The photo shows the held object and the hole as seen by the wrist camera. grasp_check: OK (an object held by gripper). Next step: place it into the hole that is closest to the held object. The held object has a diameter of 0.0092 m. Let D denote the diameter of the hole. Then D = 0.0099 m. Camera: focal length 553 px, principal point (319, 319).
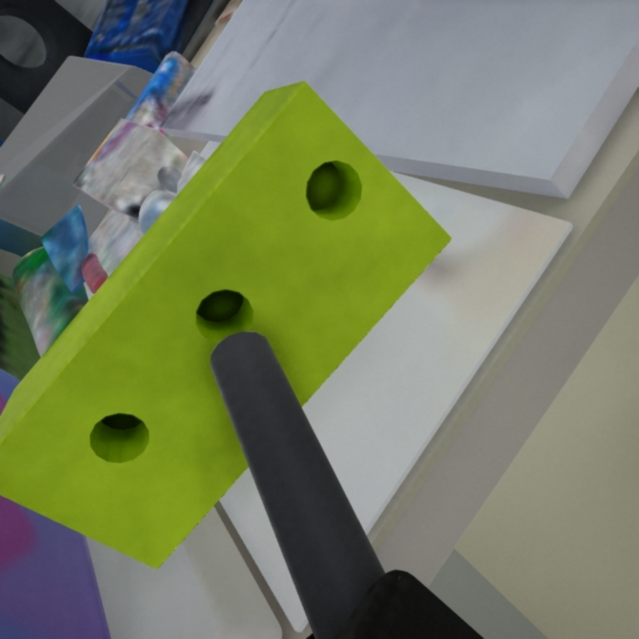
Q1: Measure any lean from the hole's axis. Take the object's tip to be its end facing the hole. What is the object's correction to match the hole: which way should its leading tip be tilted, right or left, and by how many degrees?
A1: Right, 3 degrees

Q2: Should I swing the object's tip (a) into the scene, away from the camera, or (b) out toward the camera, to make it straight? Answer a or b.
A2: a

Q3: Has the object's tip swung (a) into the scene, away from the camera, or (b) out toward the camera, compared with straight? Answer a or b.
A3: b
